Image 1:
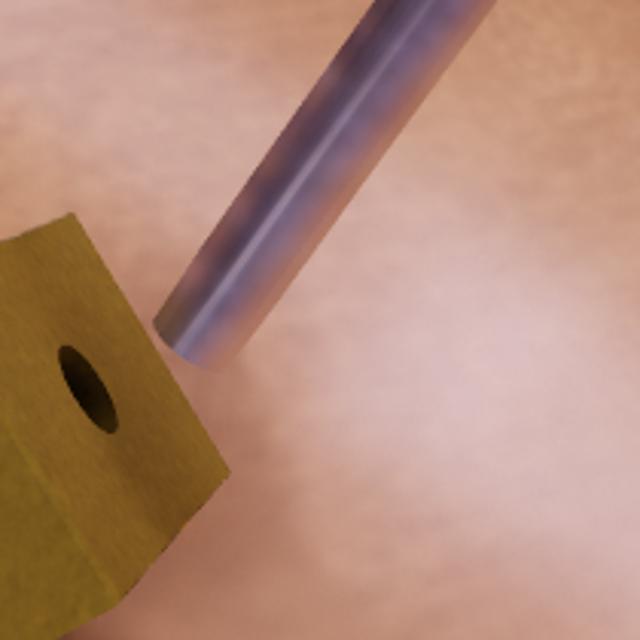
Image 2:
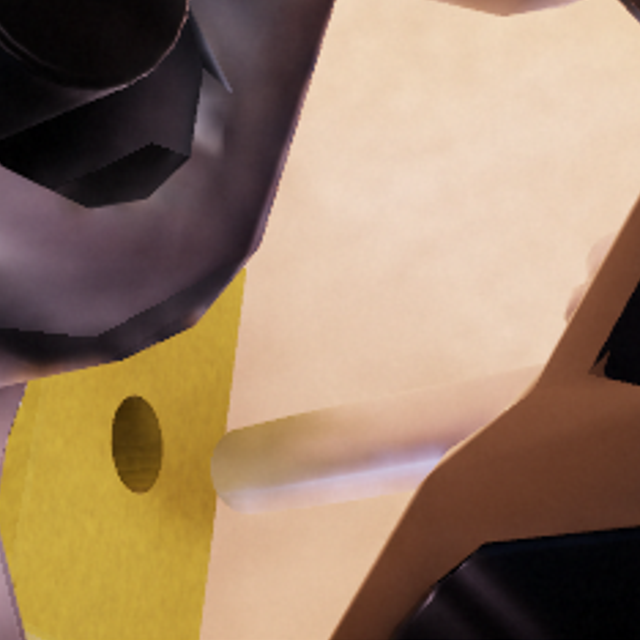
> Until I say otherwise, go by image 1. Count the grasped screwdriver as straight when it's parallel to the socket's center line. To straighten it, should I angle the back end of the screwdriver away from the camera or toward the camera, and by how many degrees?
Away from the camera, 6 degrees
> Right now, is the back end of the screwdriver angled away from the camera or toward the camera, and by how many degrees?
Toward the camera, 6 degrees
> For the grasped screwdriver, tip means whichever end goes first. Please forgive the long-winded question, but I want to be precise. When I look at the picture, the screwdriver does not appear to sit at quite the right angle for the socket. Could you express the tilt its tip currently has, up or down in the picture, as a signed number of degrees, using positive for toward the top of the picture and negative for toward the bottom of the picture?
-23°
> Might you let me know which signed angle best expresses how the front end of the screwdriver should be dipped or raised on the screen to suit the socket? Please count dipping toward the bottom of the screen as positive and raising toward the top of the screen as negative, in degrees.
-23°
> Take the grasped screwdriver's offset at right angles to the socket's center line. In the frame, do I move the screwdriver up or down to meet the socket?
up
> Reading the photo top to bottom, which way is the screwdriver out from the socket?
Toward the bottom
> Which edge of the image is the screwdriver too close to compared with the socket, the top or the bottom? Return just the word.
bottom
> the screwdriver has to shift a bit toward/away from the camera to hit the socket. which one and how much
away, 2.8 mm
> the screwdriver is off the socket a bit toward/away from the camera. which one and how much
toward, 2.8 mm
